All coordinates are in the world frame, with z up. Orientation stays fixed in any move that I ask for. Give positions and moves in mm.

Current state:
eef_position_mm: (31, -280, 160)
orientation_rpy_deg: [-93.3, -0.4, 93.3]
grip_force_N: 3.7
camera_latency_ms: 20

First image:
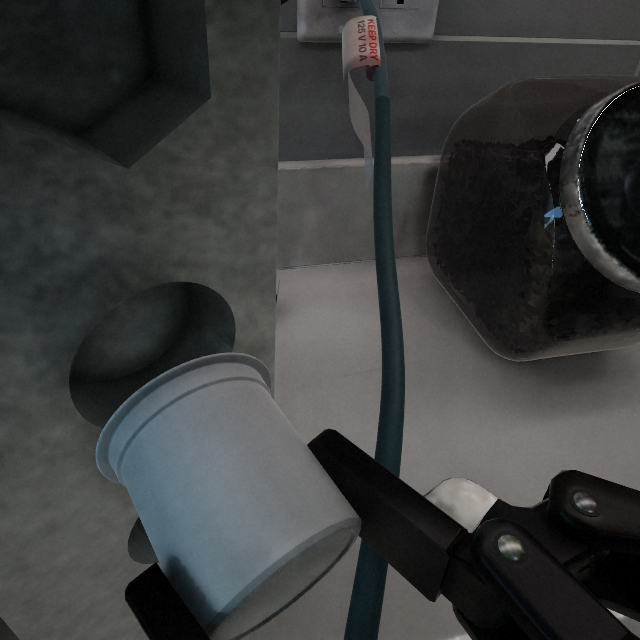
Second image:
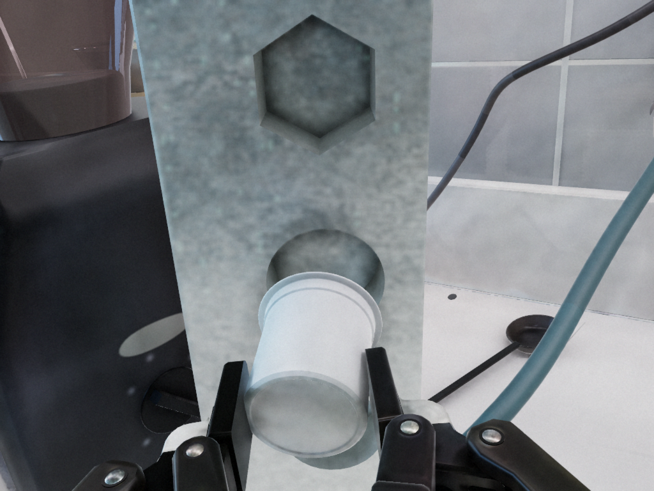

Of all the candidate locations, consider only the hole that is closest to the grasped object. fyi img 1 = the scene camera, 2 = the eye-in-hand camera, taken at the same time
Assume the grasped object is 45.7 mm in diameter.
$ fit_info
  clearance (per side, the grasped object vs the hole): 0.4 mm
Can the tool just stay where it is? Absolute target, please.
(31, -280, 160)
